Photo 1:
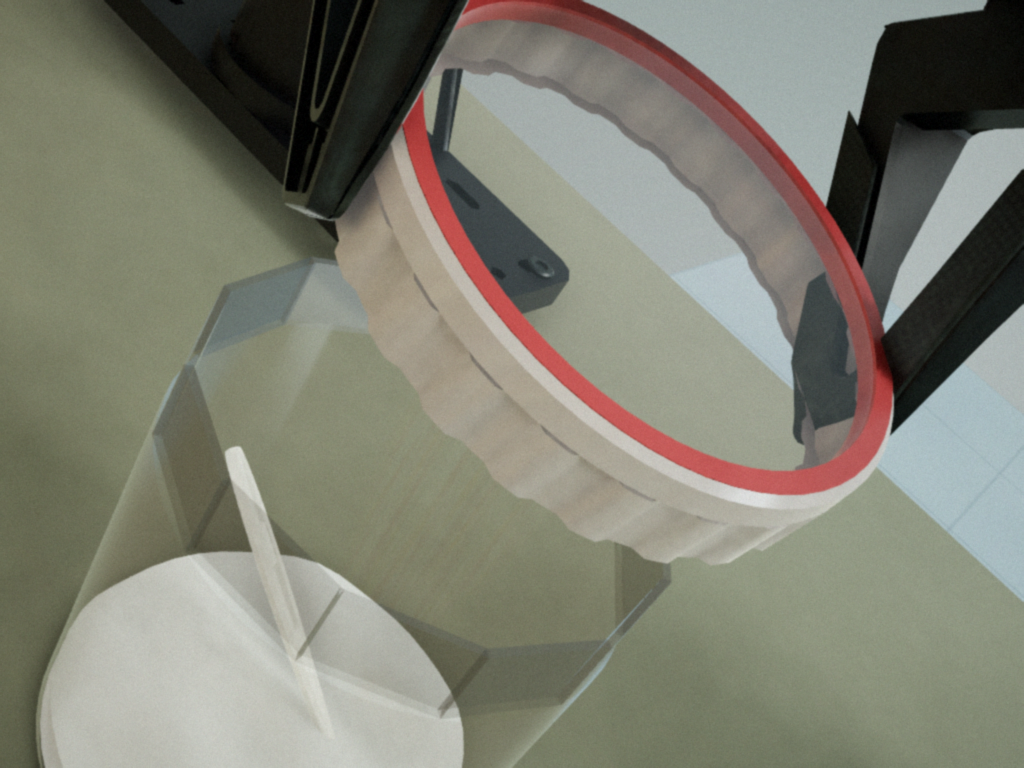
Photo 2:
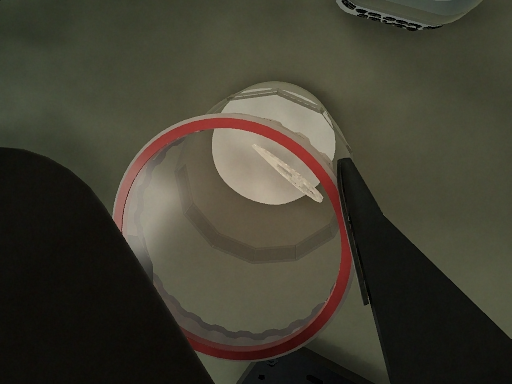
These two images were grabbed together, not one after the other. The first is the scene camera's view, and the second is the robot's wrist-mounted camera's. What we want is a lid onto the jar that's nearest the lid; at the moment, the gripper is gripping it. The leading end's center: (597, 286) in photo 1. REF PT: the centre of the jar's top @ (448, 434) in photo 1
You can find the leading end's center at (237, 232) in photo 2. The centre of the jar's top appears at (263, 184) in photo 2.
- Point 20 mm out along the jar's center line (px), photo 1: (511, 337)
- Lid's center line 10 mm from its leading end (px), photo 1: (641, 245)
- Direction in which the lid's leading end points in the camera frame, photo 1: [-0.56, 0.52, 0.65]
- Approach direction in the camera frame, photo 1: [-0.47, 0.70, 0.53]
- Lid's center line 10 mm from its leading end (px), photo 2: (229, 239)
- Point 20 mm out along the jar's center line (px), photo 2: (259, 201)
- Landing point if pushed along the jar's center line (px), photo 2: (246, 204)
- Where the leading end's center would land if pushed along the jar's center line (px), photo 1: (502, 424)

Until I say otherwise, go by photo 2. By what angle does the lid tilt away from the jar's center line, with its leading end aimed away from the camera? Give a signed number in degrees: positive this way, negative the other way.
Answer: 7

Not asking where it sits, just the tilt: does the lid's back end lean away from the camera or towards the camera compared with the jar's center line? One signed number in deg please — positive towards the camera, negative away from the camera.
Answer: 7

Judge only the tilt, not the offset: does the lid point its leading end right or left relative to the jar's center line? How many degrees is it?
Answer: 11° right

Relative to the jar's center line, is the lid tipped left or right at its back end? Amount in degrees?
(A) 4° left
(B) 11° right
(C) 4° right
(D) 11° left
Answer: D

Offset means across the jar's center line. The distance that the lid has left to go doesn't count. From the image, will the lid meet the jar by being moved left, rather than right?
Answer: No

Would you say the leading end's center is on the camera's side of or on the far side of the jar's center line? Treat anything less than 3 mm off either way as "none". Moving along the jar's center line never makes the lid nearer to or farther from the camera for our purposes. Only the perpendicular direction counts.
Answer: Far side

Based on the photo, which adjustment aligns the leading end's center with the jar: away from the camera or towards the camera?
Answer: Towards

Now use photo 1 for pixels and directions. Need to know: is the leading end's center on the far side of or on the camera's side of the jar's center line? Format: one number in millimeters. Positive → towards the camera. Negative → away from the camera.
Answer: -10.2
